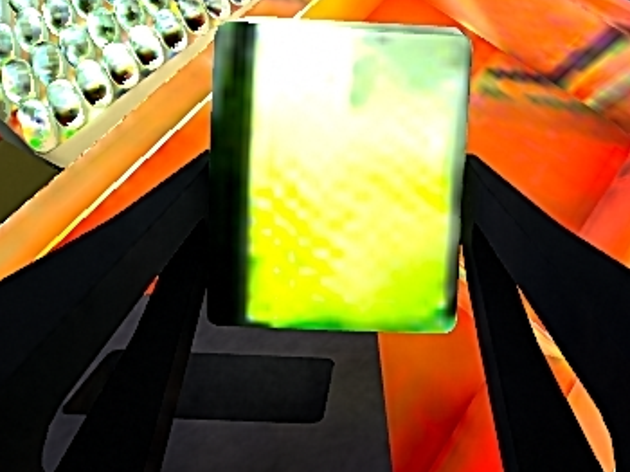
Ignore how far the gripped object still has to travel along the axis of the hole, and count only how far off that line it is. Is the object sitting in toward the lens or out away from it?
in
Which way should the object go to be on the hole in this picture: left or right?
left
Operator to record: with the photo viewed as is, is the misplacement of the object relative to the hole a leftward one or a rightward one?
Rightward
